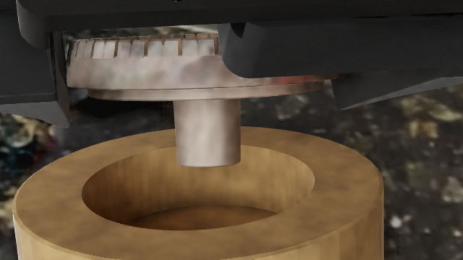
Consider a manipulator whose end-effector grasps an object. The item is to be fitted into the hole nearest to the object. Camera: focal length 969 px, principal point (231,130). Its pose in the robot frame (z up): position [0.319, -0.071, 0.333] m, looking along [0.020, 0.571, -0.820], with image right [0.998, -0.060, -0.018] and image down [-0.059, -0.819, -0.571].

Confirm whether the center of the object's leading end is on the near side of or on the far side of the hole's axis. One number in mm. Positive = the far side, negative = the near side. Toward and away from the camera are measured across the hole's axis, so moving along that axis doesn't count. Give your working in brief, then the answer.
Leading end at (209,163), hole at (198,182)
Gap along the axis ≈ 10.4 mm
Pushed straight in, it lands at (211,194)
Its miss has a component of 13.4 px to the near side
Scale that way ≈ 1.19 px/mm
Offset = 13.4 / 1.19 = 11.3 mm
Answer: -11.3
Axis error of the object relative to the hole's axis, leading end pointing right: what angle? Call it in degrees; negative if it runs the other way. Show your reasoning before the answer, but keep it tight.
Leading end at (209,163)
30 mm back along its center line: (205,63)
If it were straight, that would be at (203,66)
The difference has a component of 2.3 px right
At about 3.4 px/mm, that's 2.3 / 3.4 = 0.7 mm
Its rear end leans asin(0.7 / 30) = 1° that way, so its leading end points left
Answer: -1
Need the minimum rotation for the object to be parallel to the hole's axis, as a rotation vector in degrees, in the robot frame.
[12, -1, 1]
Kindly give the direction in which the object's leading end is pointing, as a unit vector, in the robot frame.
[-0.02, -0.75, -0.66]
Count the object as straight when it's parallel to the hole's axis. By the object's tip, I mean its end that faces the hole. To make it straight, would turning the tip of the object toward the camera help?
No
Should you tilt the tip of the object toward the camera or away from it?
away
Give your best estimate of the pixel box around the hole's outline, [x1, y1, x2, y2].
[82, 144, 314, 230]
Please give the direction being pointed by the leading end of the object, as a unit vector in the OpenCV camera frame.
[0.04, 0.99, 0.11]
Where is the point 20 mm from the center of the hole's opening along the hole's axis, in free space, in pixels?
(194,122)
